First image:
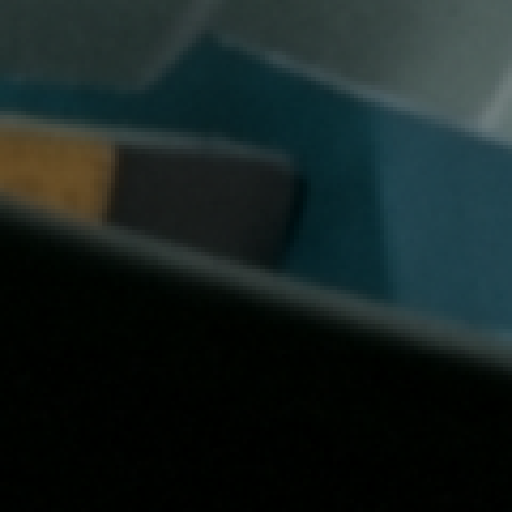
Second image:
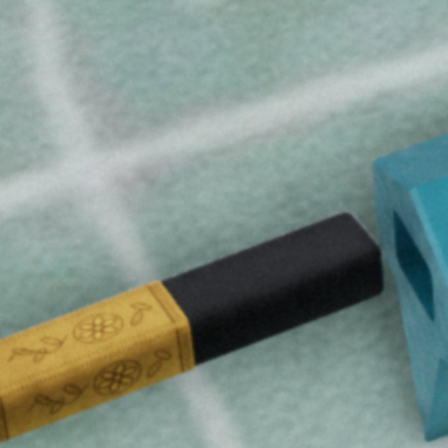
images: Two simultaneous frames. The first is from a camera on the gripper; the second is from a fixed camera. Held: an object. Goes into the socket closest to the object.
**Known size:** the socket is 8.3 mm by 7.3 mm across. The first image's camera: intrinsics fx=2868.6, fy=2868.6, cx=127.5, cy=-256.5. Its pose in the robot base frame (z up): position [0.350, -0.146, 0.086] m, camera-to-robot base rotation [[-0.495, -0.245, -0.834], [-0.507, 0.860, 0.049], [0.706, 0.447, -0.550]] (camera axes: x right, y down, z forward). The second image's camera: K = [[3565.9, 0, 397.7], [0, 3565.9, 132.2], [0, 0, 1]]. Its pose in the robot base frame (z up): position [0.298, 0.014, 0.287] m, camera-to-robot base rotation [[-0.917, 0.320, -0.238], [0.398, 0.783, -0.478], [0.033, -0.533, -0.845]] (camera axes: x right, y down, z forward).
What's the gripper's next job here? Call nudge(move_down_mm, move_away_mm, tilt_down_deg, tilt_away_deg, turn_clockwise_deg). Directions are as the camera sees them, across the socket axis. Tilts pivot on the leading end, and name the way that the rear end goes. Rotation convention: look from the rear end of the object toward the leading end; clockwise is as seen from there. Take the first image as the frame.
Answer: nudge(1.0, 2.5, -5, 2, 8)
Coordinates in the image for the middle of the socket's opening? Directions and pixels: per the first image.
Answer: (221, 233)
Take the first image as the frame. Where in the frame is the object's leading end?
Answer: (238, 215)
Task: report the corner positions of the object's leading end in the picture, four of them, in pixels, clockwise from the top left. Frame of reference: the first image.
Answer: (200, 134), (304, 159), (277, 297), (173, 270)
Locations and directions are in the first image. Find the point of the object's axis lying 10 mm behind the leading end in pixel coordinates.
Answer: (136, 210)
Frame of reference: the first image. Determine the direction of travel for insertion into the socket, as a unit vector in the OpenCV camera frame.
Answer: [0.49, 0.24, 0.83]
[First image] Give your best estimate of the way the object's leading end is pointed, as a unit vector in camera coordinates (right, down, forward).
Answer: [0.48, 0.16, 0.86]
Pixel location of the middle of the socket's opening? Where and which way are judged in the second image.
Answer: (413, 266)
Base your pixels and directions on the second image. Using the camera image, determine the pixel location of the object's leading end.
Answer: (369, 250)
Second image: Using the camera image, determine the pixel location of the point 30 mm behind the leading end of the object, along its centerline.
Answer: (43, 374)
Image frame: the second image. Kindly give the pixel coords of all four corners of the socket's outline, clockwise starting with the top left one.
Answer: (392, 204), (431, 271), (435, 327), (396, 261)
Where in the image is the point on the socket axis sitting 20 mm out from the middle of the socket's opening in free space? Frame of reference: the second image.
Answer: (195, 344)
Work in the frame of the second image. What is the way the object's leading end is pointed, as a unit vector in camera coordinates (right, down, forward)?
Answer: [0.89, -0.33, 0.32]
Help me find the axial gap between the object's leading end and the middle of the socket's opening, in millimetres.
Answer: 3.4 mm
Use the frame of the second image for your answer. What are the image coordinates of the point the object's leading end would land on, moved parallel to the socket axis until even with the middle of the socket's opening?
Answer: (406, 237)
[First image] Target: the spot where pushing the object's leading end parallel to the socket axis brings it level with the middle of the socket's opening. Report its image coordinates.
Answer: (271, 223)
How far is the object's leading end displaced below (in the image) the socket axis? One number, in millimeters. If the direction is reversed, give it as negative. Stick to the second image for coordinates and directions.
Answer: -2.5
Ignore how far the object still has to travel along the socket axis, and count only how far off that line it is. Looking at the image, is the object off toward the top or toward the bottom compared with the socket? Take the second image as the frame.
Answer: It's off toward the top of the image.
